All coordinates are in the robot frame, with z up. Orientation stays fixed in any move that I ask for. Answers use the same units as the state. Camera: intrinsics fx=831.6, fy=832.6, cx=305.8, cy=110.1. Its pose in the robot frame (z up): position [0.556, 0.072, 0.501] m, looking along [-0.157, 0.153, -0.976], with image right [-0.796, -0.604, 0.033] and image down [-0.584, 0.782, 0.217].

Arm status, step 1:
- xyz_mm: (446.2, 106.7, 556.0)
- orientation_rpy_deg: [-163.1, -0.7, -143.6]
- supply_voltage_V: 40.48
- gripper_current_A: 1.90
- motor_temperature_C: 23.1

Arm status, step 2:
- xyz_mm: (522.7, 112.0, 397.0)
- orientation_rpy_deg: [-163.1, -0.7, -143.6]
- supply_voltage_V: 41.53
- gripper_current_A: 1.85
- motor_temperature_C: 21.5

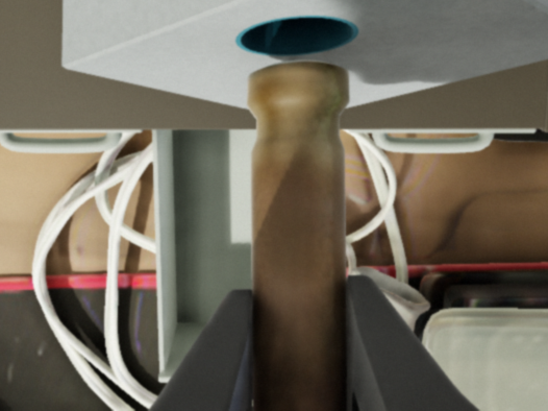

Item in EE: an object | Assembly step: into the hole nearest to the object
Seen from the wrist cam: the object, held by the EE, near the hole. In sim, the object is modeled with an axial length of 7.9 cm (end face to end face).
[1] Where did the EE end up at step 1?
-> (446.2, 106.7, 556.0)

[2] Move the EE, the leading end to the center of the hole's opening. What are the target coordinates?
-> (525.7, 108.3, 397.8)

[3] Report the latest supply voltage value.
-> 41.53 V

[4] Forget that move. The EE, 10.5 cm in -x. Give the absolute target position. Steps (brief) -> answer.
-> Now at (522.7, 112.0, 397.0)
Move by (-105.0, 0.0, 0.0)
x: 522.7 - 105.0 = 417.7
y: 112.0 + 0.0 = 112.0
z: 397.0 + 0.0 = 397.0
Answer: (417.7, 112.0, 397.0)
